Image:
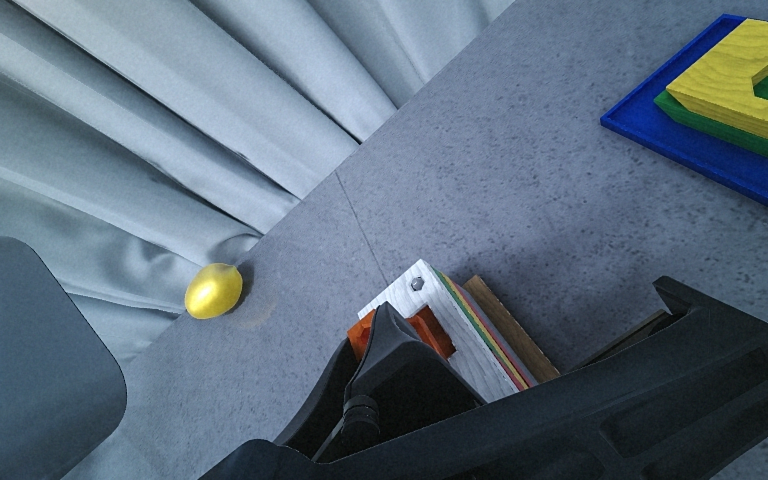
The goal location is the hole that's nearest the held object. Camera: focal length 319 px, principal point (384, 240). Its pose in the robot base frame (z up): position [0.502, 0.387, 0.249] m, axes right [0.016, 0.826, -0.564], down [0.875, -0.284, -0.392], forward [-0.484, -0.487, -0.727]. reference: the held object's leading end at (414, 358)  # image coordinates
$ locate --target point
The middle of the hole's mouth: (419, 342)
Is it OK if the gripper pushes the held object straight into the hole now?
No. Swing the held object's back end 7° down in the image and 3° closer to the camera, pivoting on its leading end. Twist it 2° clockwise, as seen from its back end. Move the held object 8.6 mm up in the image and 4.4 mm farther from the camera. Then guide it straight in.
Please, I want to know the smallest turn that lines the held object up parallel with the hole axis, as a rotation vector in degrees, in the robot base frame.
[-1, 7, 0]
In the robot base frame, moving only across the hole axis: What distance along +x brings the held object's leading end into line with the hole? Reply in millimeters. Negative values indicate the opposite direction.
-9.6
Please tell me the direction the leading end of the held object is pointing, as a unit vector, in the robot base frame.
[0.13, 0.01, -0.99]
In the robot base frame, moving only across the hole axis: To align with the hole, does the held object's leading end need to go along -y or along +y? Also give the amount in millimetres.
1.3 mm -y
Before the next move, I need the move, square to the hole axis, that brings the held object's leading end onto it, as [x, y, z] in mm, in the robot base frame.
[-9.6, -1.3, 0.0]
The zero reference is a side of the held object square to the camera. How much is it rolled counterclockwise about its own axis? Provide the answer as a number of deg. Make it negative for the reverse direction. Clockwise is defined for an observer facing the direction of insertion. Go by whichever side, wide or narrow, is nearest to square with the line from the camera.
-32
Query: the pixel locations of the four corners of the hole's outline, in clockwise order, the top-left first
(386, 335), (426, 302), (457, 350), (410, 386)
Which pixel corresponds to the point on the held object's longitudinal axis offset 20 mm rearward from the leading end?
(392, 347)
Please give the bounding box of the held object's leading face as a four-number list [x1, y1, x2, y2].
[382, 318, 451, 403]
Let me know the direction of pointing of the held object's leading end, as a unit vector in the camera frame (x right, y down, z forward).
[0.57, 0.50, 0.65]
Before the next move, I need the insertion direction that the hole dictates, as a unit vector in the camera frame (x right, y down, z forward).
[0.56, 0.39, 0.73]
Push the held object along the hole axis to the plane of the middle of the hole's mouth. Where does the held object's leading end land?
(422, 360)
